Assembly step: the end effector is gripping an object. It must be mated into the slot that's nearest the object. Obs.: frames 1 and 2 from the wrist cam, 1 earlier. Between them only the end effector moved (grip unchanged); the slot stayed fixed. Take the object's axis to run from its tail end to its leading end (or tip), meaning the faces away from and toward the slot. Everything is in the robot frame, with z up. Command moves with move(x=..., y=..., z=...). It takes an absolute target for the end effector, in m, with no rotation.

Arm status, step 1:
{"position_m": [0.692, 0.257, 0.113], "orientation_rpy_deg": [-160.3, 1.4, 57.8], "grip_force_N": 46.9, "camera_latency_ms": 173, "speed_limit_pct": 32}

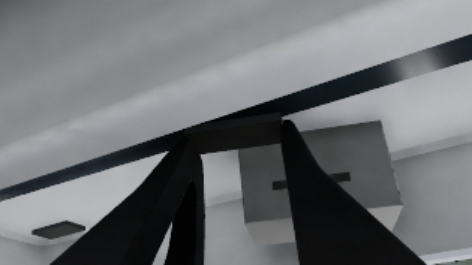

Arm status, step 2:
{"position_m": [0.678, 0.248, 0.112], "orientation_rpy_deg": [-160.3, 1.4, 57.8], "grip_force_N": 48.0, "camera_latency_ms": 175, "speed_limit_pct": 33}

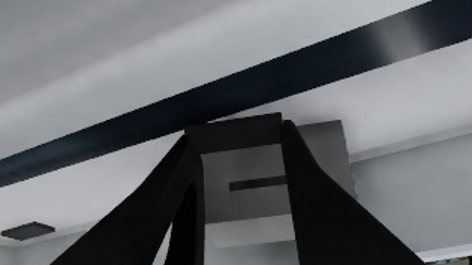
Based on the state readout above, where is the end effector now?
[0.678, 0.248, 0.112]

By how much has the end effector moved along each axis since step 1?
[-0.014, -0.009, -0.001]
